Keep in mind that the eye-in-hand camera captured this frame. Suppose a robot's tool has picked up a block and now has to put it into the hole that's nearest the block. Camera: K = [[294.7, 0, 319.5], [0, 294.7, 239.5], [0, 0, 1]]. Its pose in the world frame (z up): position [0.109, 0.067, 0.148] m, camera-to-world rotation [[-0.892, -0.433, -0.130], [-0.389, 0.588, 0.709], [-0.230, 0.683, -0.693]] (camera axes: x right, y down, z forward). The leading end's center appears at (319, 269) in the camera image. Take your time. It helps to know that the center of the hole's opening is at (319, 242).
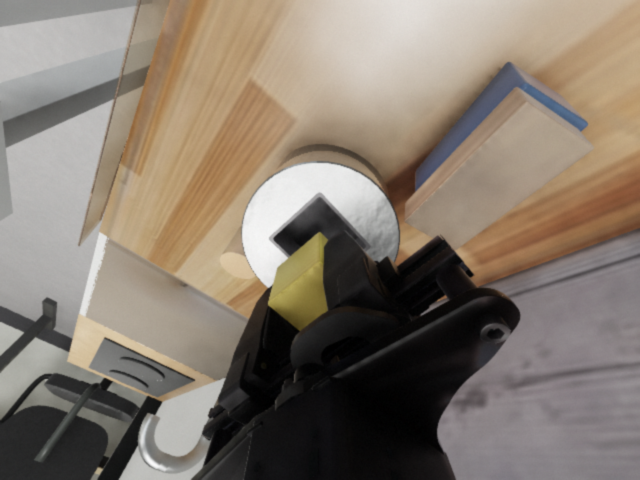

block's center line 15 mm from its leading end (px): (319, 287)
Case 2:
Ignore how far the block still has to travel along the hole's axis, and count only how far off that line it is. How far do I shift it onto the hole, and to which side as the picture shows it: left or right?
1.6 mm to the left
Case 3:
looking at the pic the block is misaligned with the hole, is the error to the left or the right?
to the right
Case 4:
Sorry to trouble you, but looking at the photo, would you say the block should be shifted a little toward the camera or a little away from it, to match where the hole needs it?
toward
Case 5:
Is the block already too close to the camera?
No
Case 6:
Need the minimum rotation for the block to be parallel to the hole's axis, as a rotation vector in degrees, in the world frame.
[0, 3, 1]
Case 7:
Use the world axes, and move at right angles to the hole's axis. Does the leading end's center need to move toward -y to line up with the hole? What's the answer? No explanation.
yes
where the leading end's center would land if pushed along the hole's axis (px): (319, 267)
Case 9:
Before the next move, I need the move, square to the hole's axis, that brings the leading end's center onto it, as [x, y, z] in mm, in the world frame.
[5.8, -10.5, -4.6]
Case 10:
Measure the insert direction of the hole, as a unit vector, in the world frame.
[0.00, 0.40, -0.92]
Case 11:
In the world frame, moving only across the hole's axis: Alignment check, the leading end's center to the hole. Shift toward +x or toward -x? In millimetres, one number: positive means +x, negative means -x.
5.8
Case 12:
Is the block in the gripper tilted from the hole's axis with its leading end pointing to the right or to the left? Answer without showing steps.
left
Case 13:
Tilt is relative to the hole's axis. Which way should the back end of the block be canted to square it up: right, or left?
It should be canted left.
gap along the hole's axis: 2.5 mm
